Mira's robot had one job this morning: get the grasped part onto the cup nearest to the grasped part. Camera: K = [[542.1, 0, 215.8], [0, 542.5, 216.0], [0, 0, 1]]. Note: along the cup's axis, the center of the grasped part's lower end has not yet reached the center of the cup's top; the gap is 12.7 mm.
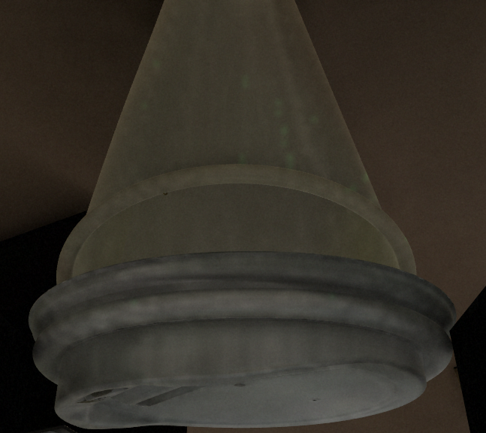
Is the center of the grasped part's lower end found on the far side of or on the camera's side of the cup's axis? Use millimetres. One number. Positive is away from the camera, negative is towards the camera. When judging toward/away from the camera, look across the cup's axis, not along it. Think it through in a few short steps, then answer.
Leading end at [239, 338], cup at [235, 307]
Gap along the axis ≈ 12.7 mm
Pushed straight on, it lands at [238, 293]
Its miss has a component of 13.3 px towards the camera
Scale that way ≈ 2.38 px/mm
Offset = 13.3 / 2.38 = 5.6 mm
=> -5.6
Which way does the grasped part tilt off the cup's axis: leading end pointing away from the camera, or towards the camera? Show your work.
If it were straight, the grasped part would be seen about 58° from end-on
It's seen about 73° from end-on
Its tail end leans 73 - 58 = 15° away from the camera, so its leading end points towards the camera
=> towards
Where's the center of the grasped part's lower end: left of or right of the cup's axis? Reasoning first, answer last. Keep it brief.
Leading end at [239, 338], cup at [235, 307]
Gap along the axis ≈ 12.7 mm
Pushed straight on, it lands at [238, 293]
Its miss has a component of 2.9 px right
Scale that way ≈ 4.01 px/mm
Offset = 2.9 / 4.01 = 0.7 mm
=> right
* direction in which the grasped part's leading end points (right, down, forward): [0.00, -0.87, 0.50]
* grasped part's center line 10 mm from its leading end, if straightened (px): [240, 378]
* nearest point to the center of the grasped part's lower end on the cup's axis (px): [236, 351]
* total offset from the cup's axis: 5.6 mm
